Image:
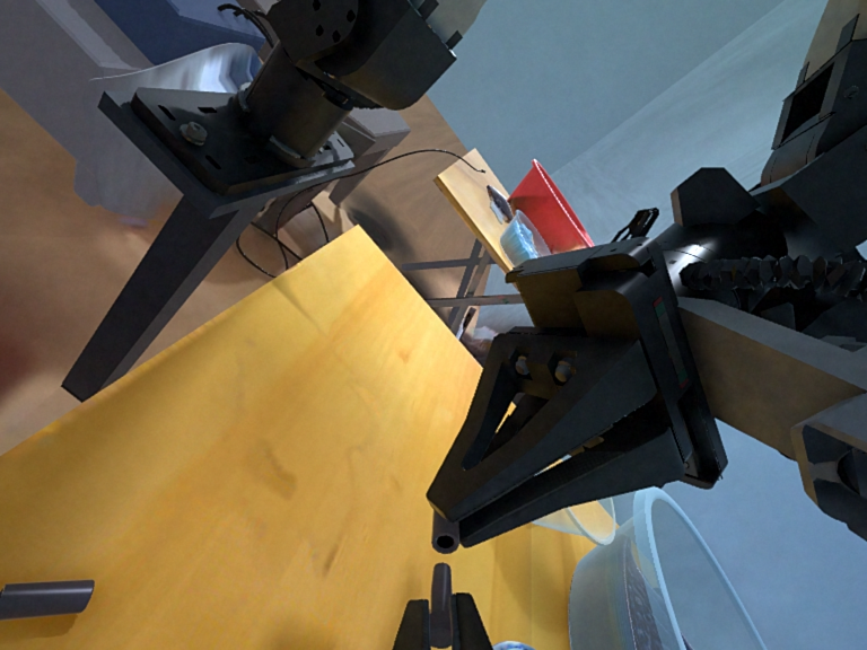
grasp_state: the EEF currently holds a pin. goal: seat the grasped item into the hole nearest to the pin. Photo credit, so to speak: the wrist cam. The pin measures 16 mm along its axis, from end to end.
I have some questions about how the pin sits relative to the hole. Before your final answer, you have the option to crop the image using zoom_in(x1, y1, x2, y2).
zoom_in(320, 400, 570, 650)
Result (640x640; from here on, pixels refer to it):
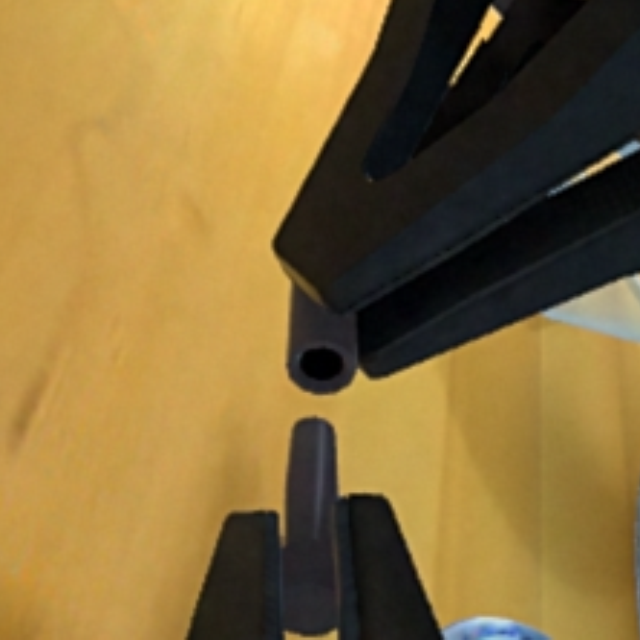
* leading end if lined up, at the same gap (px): (318, 509)
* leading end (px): (313, 433)
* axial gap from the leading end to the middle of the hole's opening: 17 mm
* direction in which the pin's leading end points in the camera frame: [0.05, -0.31, 0.95]
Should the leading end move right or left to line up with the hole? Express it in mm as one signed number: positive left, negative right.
-1
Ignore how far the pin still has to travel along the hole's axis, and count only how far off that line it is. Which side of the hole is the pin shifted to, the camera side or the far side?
The camera side, 10 mm.
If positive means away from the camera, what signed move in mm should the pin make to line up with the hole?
+10 mm
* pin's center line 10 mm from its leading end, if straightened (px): (310, 536)
